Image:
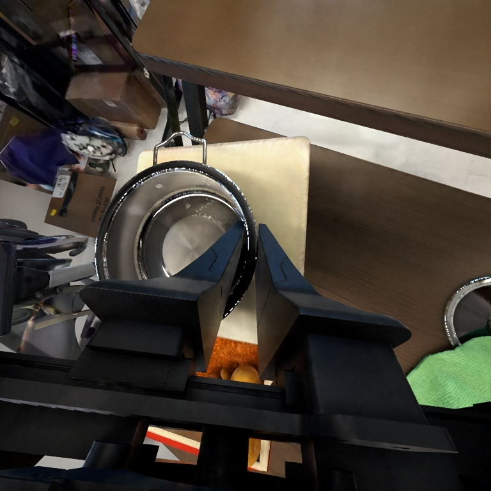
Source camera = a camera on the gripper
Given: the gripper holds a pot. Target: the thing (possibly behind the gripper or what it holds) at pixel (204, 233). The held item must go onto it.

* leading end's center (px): (193,249)
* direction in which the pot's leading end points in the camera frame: [0.19, 0.10, 0.98]
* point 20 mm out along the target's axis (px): (191,228)
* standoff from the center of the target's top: 9.6 mm
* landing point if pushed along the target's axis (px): (200,250)
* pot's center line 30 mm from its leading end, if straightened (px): (166,244)
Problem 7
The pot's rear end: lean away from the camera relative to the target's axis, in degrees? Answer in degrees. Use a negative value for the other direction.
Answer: -3
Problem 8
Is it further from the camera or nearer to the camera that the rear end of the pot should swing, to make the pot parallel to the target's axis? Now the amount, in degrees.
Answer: further, 3°
